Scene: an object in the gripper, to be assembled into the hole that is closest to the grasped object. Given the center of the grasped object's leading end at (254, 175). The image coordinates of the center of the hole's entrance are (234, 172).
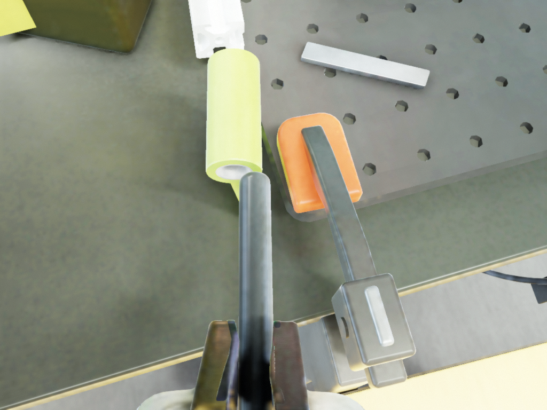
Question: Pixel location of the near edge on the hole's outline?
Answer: (233, 165)
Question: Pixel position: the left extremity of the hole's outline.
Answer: (217, 172)
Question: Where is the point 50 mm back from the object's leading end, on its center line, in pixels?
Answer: (255, 332)
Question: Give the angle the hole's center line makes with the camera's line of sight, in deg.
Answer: 65°
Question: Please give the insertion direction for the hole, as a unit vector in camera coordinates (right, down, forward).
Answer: [-0.03, -0.93, 0.36]
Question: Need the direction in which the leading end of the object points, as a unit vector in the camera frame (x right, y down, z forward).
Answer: [-0.02, -0.92, 0.39]
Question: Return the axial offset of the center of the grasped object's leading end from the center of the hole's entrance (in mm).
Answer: 3 mm
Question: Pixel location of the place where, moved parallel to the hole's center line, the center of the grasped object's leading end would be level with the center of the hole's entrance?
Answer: (254, 167)
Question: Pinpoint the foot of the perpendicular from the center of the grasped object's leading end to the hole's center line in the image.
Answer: (234, 180)
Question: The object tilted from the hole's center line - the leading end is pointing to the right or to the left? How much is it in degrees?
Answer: right, 1°
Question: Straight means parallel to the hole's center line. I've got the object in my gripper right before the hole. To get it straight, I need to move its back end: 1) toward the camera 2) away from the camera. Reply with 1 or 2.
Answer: 2
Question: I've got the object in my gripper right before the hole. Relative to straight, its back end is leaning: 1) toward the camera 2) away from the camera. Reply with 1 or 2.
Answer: 1
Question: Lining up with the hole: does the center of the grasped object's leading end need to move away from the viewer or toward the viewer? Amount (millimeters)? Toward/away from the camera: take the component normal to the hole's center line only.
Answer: away, 4 mm
